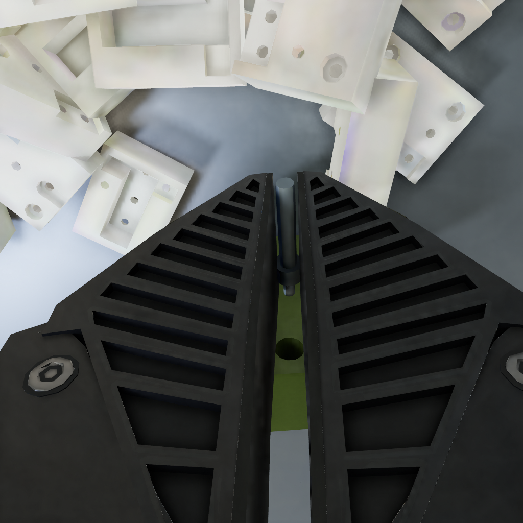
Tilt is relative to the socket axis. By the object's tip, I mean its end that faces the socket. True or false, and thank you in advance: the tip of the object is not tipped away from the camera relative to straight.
False

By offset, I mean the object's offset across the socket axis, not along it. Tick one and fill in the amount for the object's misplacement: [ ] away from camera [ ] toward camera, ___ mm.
Toward camera, 6.5 mm

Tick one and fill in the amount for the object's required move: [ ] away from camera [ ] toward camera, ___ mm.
Away from camera, 6.5 mm
